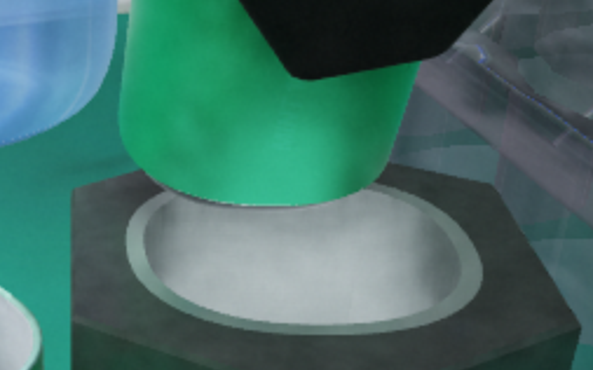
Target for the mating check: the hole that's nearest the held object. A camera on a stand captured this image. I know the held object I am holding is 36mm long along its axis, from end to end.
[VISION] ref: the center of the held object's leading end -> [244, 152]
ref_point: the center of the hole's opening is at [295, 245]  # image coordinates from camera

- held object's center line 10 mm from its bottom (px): [258, 86]
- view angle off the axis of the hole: 59 degrees
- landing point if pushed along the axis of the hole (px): [242, 173]
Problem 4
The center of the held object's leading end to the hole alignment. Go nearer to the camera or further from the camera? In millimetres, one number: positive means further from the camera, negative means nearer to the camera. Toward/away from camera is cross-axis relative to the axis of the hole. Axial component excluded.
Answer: -16.1
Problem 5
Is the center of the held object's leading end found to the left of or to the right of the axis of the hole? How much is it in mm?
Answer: 6.5 mm left
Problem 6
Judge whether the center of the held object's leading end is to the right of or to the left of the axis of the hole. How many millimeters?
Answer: 6.5 mm left
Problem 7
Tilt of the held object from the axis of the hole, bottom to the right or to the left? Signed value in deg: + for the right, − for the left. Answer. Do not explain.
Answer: -6
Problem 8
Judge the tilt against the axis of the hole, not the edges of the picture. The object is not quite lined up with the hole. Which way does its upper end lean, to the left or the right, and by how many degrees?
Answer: To the right, 6°
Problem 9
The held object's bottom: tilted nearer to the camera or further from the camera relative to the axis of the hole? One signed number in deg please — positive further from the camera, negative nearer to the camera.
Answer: 13
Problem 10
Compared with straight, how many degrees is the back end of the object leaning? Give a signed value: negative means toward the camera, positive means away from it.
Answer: -13°
